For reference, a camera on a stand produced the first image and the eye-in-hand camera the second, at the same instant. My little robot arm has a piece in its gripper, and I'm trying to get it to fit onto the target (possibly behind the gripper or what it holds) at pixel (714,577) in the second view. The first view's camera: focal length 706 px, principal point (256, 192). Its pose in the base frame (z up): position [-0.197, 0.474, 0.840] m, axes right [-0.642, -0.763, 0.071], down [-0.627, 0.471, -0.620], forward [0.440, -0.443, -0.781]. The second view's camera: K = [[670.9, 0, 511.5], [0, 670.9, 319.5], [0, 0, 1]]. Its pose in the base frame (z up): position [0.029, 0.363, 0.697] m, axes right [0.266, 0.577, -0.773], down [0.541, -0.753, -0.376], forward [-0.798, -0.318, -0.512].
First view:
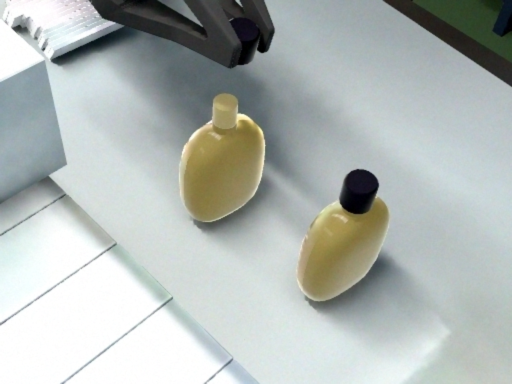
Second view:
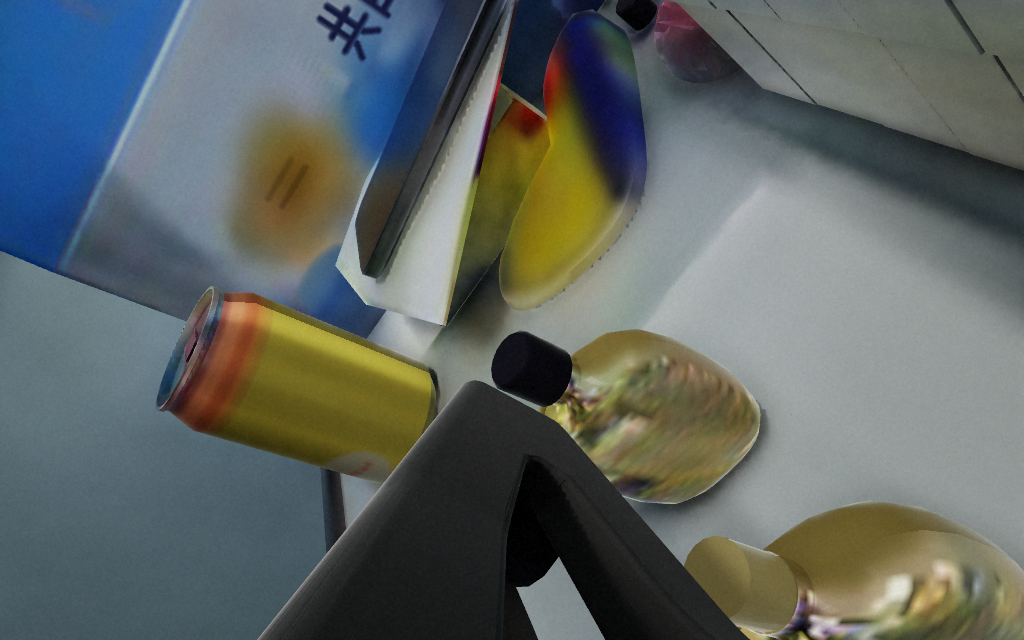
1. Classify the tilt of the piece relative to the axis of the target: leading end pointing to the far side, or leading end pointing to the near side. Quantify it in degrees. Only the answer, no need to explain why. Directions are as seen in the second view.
8 deg to the near side
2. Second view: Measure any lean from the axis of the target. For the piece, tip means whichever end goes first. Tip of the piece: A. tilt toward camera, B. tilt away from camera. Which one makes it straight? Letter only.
B
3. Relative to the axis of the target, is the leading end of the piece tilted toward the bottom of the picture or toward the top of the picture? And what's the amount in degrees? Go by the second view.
6 deg down
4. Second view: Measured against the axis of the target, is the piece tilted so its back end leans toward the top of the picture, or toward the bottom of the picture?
Up
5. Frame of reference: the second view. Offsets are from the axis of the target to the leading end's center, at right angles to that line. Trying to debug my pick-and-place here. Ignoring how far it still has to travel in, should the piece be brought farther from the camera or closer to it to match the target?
Closer
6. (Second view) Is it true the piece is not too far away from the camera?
No
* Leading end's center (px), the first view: (237, 52)
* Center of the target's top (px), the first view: (225, 102)
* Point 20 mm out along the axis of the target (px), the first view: (227, 69)
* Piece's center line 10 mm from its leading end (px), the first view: (241, 35)
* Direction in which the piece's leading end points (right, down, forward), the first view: [-0.18, 0.51, 0.84]
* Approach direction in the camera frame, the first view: [-0.07, 0.62, 0.78]
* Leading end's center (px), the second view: (538, 526)
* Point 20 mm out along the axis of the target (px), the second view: (618, 549)
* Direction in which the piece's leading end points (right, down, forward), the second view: [0.81, 0.46, 0.37]
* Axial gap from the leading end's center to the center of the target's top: 30.2 mm
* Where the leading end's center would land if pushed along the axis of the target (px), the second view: (692, 571)
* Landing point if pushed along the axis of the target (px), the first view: (234, 103)
